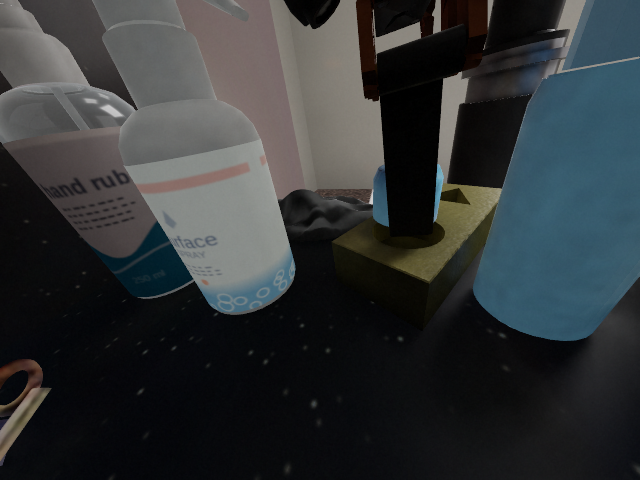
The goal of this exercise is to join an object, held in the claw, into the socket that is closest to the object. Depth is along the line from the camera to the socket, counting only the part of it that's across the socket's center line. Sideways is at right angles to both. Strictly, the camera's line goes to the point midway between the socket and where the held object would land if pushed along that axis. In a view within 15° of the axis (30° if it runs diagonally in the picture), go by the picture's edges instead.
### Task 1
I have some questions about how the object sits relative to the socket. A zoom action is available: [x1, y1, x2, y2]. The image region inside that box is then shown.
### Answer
[350, 170, 480, 300]
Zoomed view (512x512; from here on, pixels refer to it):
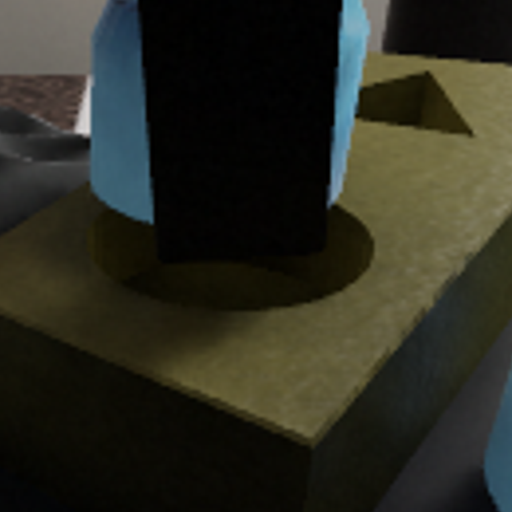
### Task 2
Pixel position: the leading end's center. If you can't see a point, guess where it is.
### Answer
(209, 175)
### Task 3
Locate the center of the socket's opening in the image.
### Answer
(222, 236)
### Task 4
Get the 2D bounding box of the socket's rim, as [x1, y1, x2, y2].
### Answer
[86, 180, 374, 311]
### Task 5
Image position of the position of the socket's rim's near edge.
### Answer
(218, 310)
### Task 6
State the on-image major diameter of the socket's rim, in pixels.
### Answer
288 px
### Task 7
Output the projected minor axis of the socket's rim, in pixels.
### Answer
130 px
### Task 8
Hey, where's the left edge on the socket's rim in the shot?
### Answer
(87, 232)
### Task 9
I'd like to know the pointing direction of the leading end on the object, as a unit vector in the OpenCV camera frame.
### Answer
[0.13, 0.85, 0.52]
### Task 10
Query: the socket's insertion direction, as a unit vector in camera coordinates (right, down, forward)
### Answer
[0.15, 0.85, 0.51]
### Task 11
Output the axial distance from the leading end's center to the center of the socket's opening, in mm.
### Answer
4.0 mm
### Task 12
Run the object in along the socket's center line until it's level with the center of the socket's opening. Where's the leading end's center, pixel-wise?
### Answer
(208, 197)
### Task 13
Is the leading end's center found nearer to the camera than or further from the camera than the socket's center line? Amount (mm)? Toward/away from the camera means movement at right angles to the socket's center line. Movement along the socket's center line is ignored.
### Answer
Further, 13.6 mm
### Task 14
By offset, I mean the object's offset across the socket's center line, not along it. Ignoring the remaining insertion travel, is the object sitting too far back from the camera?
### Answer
Yes.
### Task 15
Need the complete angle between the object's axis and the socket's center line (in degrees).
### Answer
2°
